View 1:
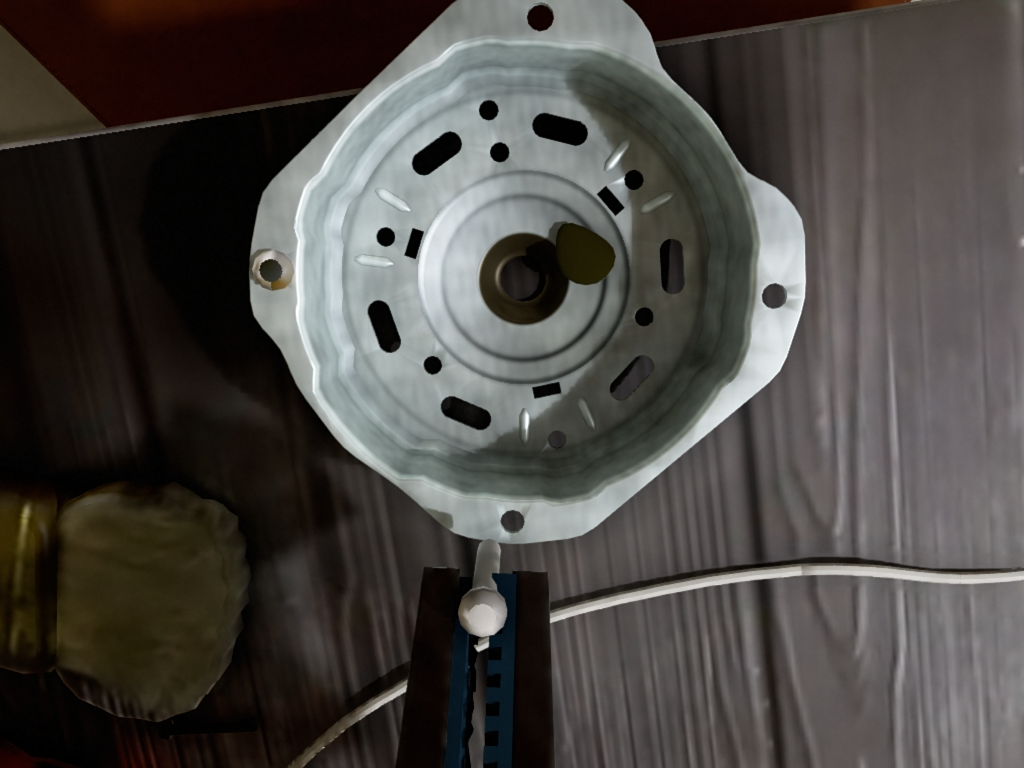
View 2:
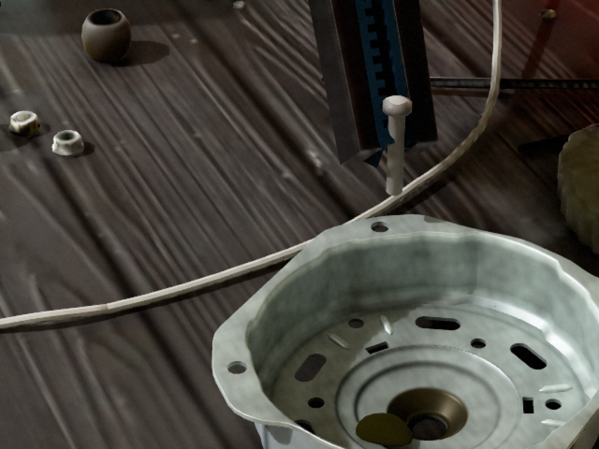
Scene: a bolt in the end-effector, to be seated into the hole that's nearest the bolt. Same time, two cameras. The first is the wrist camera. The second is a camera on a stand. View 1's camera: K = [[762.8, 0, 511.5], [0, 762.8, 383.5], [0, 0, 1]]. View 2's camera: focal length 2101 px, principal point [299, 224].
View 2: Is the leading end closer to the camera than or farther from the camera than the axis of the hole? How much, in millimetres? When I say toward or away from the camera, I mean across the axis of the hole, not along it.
3 mm farther
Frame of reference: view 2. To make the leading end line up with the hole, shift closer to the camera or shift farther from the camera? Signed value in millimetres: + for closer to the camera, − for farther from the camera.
3
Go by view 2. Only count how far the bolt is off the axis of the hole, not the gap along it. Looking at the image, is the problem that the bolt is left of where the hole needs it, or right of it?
It's right of it.
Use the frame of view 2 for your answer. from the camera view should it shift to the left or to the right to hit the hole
to the left
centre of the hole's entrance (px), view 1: [512, 521]
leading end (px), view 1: [489, 548]
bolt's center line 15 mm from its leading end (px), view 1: [485, 582]
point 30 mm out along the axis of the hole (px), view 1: [512, 587]
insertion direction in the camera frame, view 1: [0.00, -0.16, 0.99]
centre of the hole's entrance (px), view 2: [380, 226]
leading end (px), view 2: [394, 192]
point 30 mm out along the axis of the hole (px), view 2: [381, 126]
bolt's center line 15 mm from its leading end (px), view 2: [395, 142]
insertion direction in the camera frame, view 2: [0.01, 0.81, 0.58]
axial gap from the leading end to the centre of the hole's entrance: 8 mm
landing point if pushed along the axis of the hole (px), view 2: [393, 219]
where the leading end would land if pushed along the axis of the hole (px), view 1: [490, 532]
